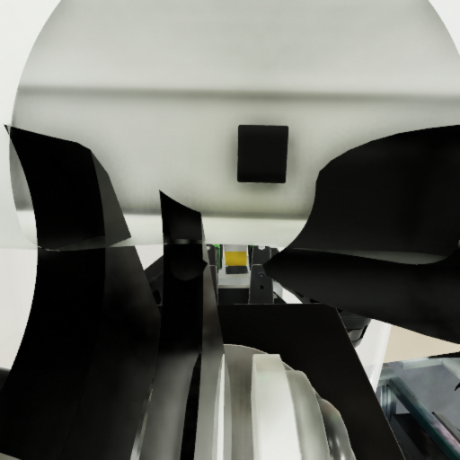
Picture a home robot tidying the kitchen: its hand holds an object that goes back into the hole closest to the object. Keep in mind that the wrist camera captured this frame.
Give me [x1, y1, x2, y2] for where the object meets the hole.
[210, 220, 310, 320]
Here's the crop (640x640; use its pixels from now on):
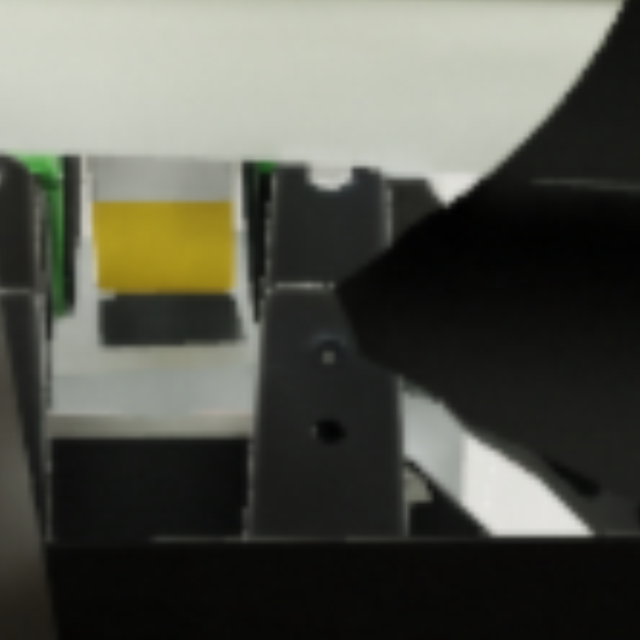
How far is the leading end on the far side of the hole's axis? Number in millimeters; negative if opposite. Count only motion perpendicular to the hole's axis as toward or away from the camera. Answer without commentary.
-5.8
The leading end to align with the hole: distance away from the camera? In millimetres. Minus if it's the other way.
5.8
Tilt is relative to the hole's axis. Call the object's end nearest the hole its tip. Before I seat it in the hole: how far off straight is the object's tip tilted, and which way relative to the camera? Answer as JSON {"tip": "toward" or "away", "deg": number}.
{"tip": "toward", "deg": 5}
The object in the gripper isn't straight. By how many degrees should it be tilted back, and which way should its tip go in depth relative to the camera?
5°, tip away from the camera
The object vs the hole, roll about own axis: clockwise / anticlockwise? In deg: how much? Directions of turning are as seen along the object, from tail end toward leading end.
clockwise, 5 deg
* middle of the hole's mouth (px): (169, 319)
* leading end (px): (165, 291)
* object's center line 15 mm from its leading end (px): (163, 183)
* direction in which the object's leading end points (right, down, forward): [0.02, 0.99, 0.12]
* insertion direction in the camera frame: [0.03, 0.98, 0.21]
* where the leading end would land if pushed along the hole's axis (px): (166, 335)
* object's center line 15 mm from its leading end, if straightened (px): (162, 186)
